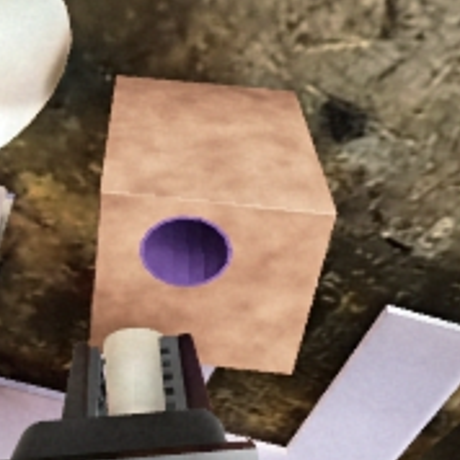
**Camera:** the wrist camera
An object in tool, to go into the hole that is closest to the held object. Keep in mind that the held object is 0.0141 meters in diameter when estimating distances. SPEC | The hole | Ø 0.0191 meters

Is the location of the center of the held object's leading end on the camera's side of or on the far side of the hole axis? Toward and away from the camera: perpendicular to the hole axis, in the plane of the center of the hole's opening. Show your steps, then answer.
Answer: Leading end at x=134, y=343, hole at x=185, y=252
Gap along the axis ≈ 11.4 mm
Pushed straight in, it lands at x=136, y=305
Its miss has a component of 54.6 px away from the camera
Scale that way ≈ 3.21 px/mm
Offset = 54.6 / 3.21 = 17.0 mm
Answer: Far side
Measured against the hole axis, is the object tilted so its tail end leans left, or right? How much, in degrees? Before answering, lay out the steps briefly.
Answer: Leading end at x=134, y=343
10 mm back along its center line: x=137, y=388
If it were straight, that would be at x=132, y=381
The difference has a component of 4.1 px right
At about 4.69 px/mm, that's 4.1 / 4.69 = 0.9 mm
Its tail end leans asin(0.9 / 10) = 5° that way, so its leading end points left
Answer: Right, 5°
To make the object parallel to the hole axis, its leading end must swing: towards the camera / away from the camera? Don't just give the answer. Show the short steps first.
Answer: If it were straight, the object would be seen about 49° from end-on
It's seen about 63° from end-on
Its tail end leans 63 - 49 = 14° away from the camera, so its leading end points towards the camera
Answer: Away
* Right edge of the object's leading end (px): x=166, y=342
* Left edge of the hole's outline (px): x=142, y=251
